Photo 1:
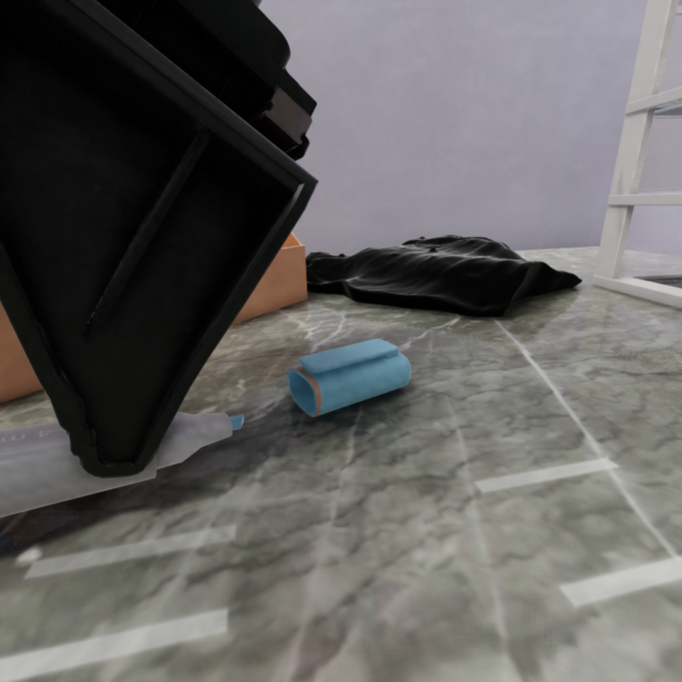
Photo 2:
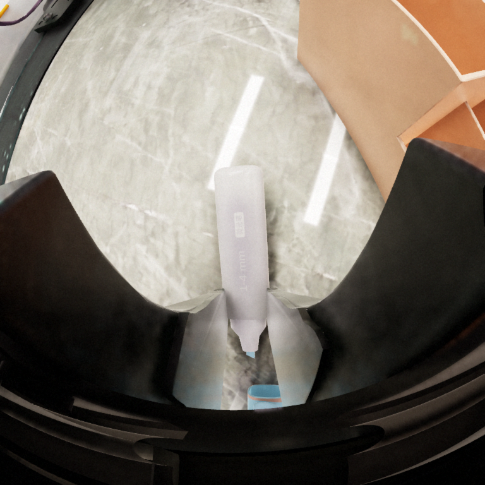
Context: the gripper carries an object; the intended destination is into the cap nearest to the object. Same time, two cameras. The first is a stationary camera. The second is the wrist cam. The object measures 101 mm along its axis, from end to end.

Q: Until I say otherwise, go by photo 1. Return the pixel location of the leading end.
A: [245, 419]
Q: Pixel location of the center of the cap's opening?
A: [301, 391]
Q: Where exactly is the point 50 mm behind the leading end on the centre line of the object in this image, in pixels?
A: [47, 459]
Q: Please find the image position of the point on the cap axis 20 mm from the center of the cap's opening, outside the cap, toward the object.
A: [248, 407]
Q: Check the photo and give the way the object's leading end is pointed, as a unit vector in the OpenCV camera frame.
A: [0.82, -0.08, 0.57]
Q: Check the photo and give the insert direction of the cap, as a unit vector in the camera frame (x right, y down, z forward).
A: [0.85, -0.20, 0.49]
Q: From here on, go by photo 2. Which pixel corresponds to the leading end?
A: [252, 357]
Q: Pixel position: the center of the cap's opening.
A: [267, 391]
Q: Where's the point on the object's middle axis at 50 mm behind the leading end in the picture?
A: [246, 273]
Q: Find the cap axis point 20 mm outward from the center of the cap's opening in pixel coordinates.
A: [268, 363]
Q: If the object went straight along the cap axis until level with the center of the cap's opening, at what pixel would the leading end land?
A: [252, 391]
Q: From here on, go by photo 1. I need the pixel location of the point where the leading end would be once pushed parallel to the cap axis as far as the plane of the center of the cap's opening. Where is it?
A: [312, 398]
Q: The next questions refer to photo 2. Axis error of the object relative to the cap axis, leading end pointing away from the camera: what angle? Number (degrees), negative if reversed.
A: +8
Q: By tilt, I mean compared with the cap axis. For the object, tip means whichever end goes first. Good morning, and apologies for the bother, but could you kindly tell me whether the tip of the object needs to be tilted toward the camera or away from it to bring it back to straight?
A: Toward
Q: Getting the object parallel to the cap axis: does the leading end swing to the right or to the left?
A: Left
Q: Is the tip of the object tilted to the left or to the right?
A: The tip is tilted to the right.
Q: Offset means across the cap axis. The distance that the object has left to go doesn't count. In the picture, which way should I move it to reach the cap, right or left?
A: right
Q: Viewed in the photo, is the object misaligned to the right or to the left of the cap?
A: Left
